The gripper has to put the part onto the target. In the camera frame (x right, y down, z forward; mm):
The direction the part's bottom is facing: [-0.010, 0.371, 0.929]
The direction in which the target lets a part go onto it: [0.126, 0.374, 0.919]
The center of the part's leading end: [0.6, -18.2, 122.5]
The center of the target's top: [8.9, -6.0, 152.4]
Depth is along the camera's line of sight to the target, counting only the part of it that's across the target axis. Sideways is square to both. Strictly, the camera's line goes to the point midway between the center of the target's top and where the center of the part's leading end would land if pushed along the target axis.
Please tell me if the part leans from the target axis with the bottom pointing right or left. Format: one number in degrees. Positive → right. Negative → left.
-7.6
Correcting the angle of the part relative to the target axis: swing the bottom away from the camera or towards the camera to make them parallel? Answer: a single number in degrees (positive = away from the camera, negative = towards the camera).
-1.7
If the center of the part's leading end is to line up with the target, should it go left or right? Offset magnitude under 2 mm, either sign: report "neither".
right
